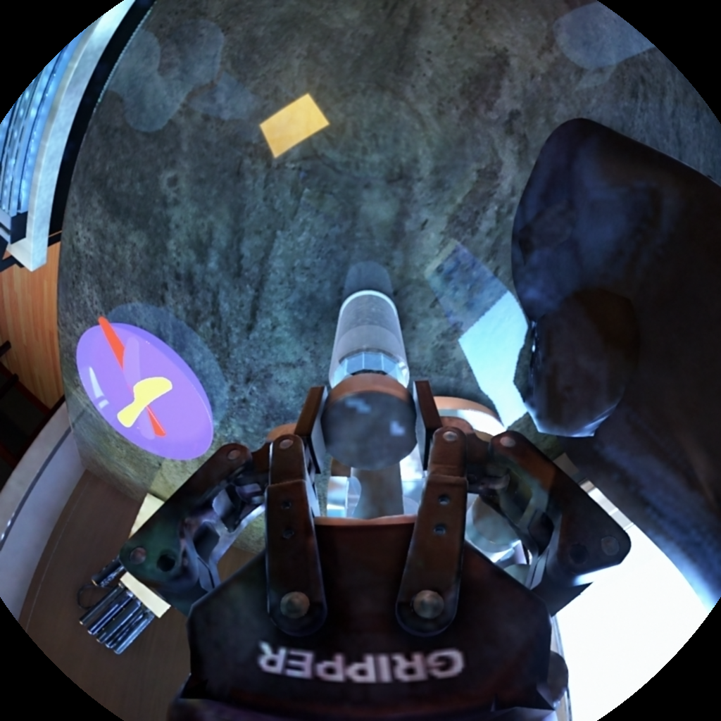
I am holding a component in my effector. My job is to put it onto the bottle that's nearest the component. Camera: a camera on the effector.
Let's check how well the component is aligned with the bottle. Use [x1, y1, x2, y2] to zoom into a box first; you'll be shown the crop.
[290, 340, 420, 470]
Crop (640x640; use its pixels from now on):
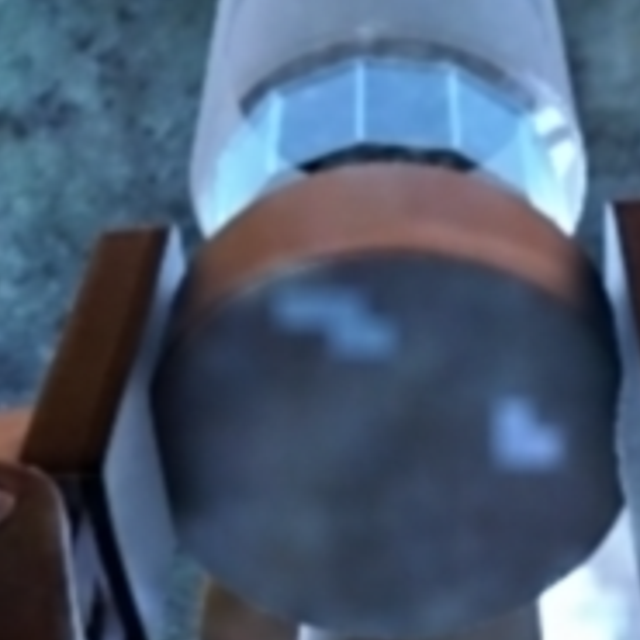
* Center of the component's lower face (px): x=391, y=364
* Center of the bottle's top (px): x=388, y=278
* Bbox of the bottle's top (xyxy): [205, 129, 571, 405]
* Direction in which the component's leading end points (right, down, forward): [0.04, -0.41, 0.91]
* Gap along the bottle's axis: 1.19 cm
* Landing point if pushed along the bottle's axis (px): x=390, y=279

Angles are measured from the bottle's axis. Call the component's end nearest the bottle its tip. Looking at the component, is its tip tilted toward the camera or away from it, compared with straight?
away

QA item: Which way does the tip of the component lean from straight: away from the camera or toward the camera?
The tip leans 10.5° away from the camera.
